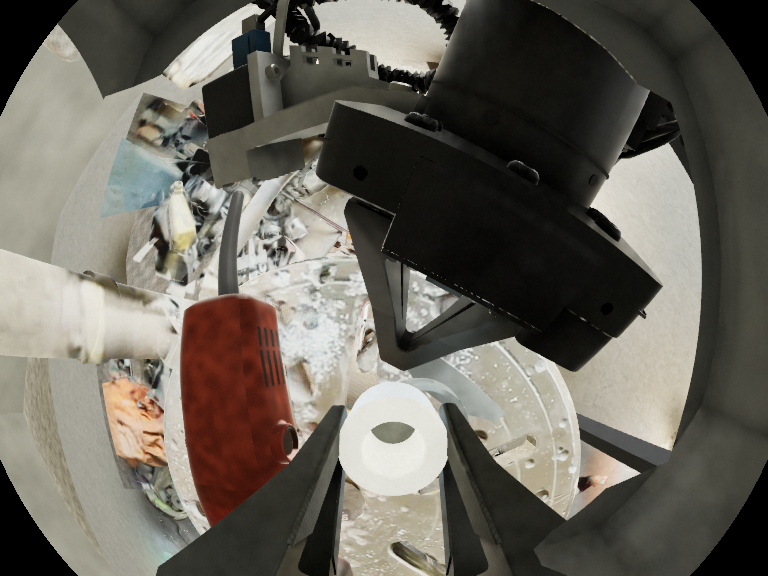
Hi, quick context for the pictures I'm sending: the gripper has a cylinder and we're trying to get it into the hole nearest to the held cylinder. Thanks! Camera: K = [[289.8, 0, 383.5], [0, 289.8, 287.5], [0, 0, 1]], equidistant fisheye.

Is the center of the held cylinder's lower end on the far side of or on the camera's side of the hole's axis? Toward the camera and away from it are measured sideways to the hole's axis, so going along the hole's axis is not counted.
camera's side

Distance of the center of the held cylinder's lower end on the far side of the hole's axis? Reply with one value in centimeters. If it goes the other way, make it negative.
-0.43

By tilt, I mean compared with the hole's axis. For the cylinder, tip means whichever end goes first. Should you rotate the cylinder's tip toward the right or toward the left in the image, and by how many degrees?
Toward the right, 3.4°

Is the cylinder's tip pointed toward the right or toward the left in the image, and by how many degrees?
Toward the left, 3.4°

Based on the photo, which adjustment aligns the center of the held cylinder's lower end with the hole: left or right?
right

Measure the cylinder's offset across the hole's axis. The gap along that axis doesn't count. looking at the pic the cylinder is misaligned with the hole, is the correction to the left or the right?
to the right
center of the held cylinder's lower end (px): (392, 421)
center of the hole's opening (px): (422, 430)
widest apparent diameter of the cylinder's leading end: 84 px
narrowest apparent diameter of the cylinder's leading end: 77 px
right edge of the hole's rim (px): (464, 429)
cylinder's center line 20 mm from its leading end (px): (393, 437)
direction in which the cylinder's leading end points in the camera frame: [0.02, 0.17, 0.99]
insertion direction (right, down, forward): [0.08, 0.17, 0.98]
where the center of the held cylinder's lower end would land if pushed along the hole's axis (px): (393, 420)
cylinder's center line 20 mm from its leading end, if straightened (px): (389, 437)
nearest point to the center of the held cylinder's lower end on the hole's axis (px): (422, 431)
